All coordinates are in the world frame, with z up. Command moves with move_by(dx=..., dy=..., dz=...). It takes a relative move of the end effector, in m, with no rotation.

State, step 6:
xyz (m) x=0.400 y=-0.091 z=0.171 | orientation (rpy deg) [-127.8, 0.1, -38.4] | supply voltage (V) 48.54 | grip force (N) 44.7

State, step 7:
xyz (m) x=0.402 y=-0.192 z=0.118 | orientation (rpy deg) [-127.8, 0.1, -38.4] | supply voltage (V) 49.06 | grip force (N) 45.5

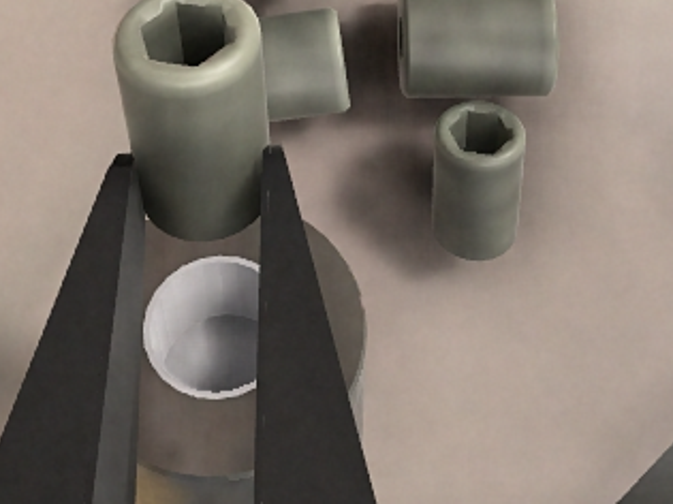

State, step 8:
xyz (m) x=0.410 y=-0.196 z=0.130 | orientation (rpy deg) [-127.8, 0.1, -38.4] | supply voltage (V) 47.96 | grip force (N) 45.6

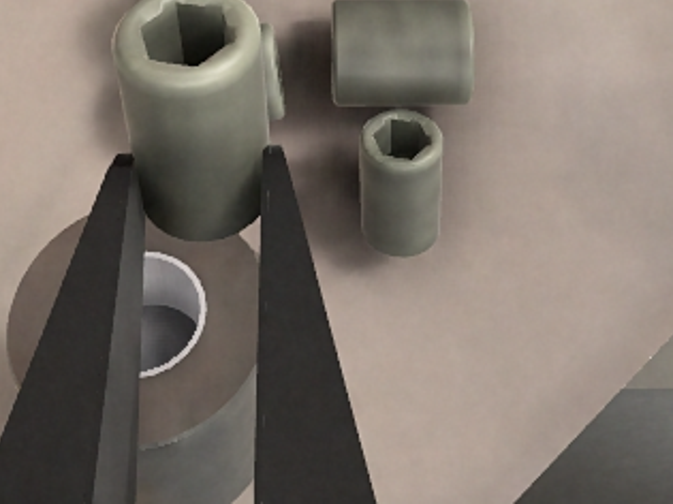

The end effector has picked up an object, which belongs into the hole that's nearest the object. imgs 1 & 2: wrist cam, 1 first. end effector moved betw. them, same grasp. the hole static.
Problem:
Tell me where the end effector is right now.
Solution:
x=0.410 y=-0.196 z=0.130

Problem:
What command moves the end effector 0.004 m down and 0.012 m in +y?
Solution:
move_by(dx=0.000, dy=0.012, dz=-0.004)
